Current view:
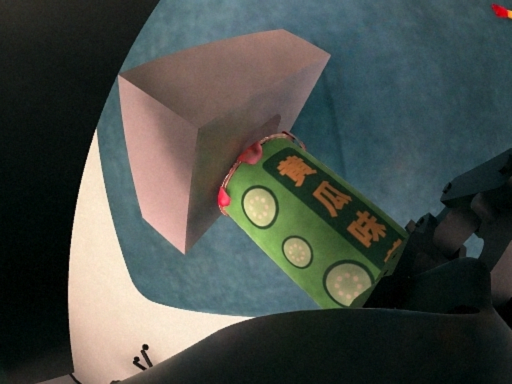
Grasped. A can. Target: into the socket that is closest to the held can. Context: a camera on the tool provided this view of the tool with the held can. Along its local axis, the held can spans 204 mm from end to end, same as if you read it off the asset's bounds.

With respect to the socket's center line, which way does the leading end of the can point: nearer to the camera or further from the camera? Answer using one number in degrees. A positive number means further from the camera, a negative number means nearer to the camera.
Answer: 20.3
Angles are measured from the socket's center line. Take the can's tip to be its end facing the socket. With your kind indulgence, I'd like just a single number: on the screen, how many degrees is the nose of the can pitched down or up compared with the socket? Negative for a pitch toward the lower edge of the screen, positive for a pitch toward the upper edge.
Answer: +3.8°
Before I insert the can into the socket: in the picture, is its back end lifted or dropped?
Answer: Dropped
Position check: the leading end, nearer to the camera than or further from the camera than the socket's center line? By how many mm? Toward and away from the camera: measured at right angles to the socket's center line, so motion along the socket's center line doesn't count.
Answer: Hard to tell from this view: somewhere between 12 mm nearer and 2 mm further. I'd look again from closer, or from another side.
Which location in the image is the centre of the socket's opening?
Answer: (251, 157)
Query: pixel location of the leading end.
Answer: (259, 176)
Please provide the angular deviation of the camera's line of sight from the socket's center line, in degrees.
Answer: 78.2 degrees
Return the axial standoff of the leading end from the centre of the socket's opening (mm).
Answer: 13 mm
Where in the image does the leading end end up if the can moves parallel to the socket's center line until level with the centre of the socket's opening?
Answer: (244, 164)
